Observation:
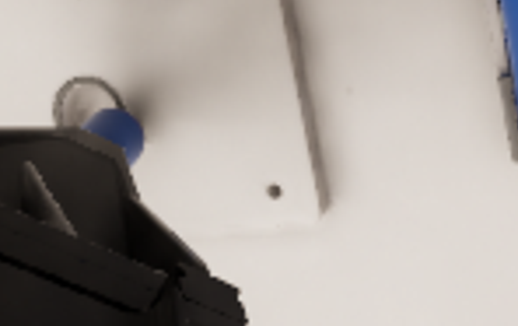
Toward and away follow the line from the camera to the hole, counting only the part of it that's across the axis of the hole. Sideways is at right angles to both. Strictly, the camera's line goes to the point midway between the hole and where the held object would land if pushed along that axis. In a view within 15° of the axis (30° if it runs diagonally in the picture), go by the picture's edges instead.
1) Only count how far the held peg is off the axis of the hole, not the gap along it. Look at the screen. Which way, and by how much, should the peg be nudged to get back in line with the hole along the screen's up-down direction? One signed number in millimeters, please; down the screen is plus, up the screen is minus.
-7.9 mm
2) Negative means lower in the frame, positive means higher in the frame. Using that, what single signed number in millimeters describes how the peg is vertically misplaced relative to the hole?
-7.9 mm
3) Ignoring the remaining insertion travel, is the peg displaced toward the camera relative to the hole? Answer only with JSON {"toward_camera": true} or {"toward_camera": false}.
{"toward_camera": true}
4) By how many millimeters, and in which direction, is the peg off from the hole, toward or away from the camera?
7.0 mm toward the camera
